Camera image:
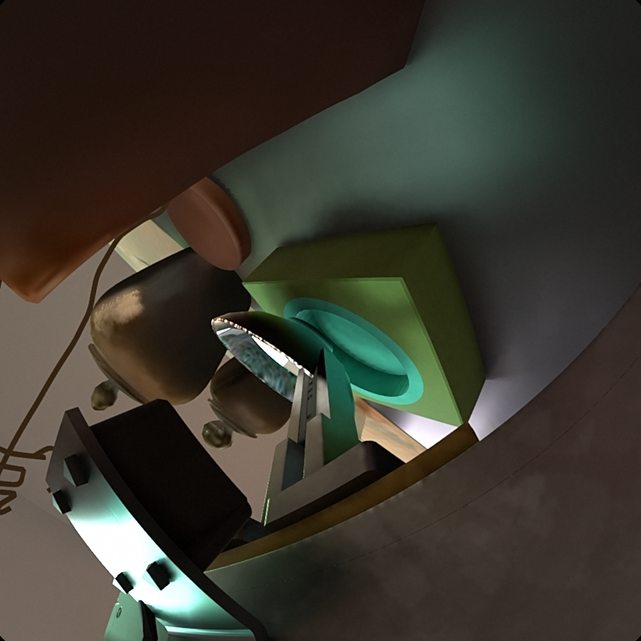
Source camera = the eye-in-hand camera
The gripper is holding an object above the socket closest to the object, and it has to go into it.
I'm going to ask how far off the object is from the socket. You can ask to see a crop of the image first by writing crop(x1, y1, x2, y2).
crop(120, 130, 460, 470)
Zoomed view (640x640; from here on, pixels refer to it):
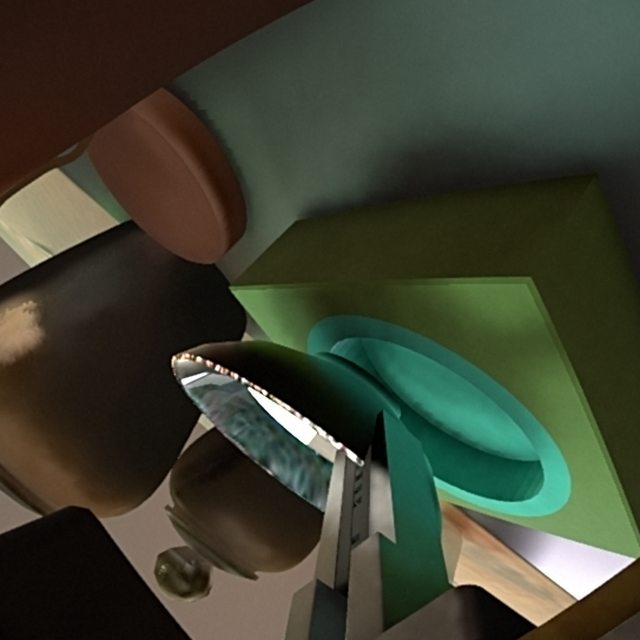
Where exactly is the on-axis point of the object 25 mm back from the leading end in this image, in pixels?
[302, 459]
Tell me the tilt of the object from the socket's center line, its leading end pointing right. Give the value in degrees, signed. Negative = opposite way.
-2
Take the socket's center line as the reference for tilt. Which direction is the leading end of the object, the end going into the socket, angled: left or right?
left
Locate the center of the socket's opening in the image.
[430, 427]
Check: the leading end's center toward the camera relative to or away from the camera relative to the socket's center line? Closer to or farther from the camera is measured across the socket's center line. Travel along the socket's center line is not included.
toward
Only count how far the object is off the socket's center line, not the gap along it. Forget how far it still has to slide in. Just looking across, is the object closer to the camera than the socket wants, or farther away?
closer
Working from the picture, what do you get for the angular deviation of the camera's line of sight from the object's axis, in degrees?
70°
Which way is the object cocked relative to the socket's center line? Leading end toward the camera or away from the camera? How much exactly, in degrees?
toward, 1°
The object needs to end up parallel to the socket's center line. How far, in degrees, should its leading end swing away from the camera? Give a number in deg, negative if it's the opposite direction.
1
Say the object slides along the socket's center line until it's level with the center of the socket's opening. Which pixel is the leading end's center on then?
[368, 371]
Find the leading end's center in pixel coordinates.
[355, 387]
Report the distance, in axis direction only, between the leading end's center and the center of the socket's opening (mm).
6 mm
